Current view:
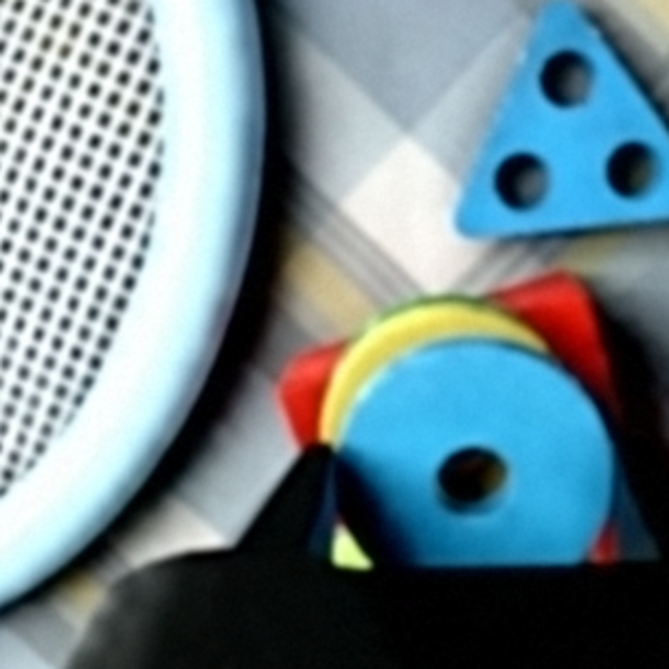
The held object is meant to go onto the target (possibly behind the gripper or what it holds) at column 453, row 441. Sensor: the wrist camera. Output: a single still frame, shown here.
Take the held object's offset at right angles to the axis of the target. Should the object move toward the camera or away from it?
toward

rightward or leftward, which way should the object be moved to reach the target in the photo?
leftward

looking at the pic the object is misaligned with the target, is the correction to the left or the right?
to the left
